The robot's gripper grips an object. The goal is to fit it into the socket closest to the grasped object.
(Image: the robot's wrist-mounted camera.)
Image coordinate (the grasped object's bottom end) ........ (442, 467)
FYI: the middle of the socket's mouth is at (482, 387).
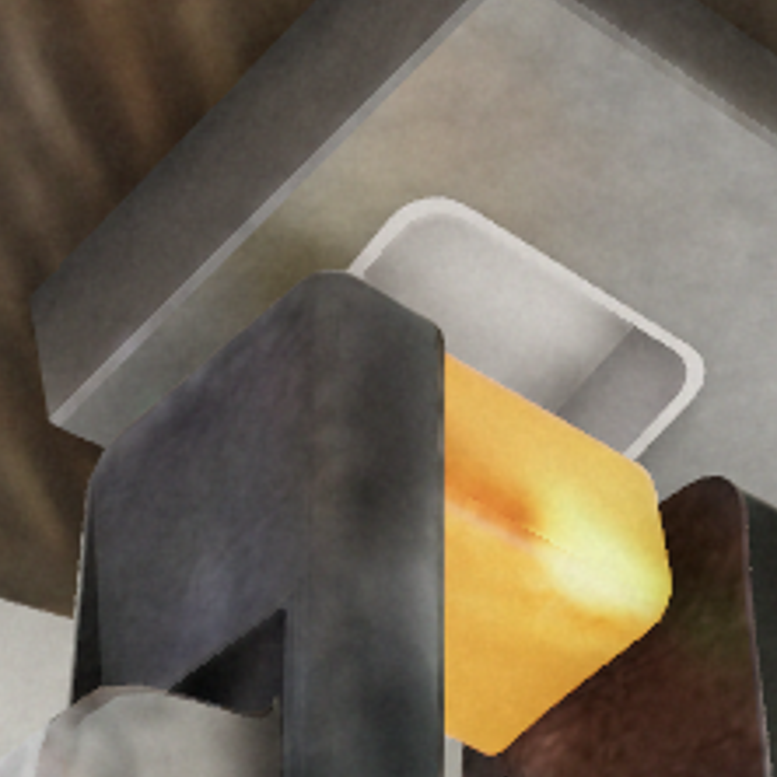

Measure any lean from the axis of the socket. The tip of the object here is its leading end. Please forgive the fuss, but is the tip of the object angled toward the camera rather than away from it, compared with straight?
Yes
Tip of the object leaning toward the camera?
Yes
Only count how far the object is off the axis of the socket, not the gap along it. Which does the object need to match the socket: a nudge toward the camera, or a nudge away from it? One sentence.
It needs a nudge away from the camera.
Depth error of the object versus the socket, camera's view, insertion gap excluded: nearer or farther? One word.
nearer
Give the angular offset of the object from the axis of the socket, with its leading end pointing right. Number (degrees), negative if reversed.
3
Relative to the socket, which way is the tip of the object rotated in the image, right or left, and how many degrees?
Right, 3 degrees
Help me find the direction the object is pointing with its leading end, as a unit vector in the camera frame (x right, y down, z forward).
[-0.19, -0.75, 0.63]
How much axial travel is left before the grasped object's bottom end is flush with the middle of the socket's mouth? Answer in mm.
7.4 mm
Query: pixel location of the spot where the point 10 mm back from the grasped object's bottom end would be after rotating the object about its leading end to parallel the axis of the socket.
(480, 602)
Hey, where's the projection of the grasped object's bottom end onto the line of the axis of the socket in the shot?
(510, 479)
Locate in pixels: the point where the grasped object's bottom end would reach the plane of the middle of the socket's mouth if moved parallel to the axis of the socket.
(416, 374)
